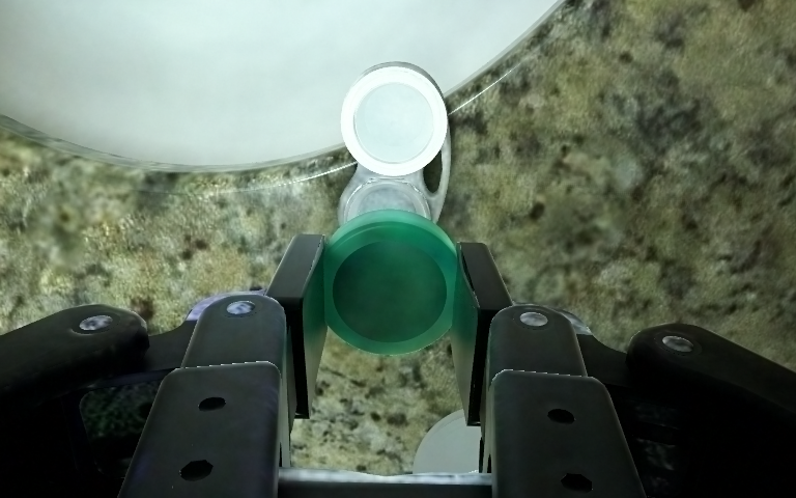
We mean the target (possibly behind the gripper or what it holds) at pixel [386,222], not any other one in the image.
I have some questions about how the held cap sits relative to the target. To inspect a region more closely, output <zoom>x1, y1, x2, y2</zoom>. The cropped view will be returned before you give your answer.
<zoom>220, 50, 580, 410</zoom>
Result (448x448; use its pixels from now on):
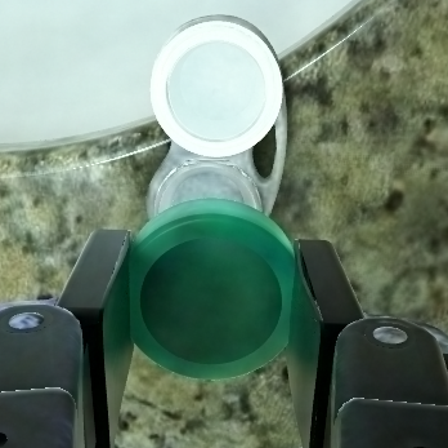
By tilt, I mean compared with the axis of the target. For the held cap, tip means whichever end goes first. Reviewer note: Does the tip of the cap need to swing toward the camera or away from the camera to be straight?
The tip needs to swing 3° away from the camera.
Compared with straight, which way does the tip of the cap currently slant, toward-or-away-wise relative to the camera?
Toward the camera
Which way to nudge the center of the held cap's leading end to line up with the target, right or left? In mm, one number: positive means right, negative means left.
-2.1
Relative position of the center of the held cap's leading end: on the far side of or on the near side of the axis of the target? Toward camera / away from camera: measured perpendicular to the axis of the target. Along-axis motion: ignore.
Near side
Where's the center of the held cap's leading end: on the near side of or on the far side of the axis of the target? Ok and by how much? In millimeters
6.0 mm to the near side
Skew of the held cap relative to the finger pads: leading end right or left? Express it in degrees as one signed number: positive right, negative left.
0
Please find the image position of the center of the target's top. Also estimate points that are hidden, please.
(207, 215)
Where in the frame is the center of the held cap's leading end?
(211, 279)
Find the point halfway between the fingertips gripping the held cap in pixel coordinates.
(211, 283)
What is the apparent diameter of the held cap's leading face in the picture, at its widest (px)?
174
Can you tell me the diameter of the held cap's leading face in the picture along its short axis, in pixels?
157
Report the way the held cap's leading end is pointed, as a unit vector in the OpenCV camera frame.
[0.00, -0.39, 0.92]
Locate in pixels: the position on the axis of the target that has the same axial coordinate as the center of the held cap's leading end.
(197, 309)
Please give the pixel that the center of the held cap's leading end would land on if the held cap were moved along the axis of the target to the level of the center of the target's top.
(218, 192)
